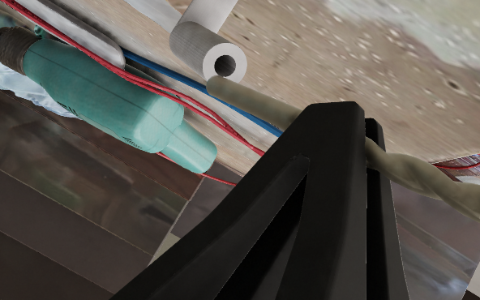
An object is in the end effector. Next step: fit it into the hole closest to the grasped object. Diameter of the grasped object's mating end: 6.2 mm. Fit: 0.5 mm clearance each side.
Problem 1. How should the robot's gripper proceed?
Tilt the object's back end 10.6 degrees left, pivoting on its leading end. Move the object 10.0 mm right. Then push it straight in.
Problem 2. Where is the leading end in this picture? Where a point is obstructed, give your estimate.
[215, 85]
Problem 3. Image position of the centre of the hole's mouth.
[225, 65]
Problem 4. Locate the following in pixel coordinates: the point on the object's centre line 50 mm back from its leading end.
[321, 132]
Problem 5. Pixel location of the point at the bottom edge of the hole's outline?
[225, 77]
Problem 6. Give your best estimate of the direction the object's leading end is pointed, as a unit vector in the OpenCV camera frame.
[-0.59, -0.26, 0.77]
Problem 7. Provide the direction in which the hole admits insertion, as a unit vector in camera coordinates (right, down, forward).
[-0.43, -0.29, 0.86]
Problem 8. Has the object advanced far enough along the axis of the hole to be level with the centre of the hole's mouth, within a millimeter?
No
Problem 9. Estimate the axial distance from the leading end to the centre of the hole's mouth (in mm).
22.0 mm
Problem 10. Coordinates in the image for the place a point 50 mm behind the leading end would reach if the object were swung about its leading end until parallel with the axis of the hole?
[285, 141]
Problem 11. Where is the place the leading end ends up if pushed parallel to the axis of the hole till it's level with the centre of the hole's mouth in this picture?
[194, 68]
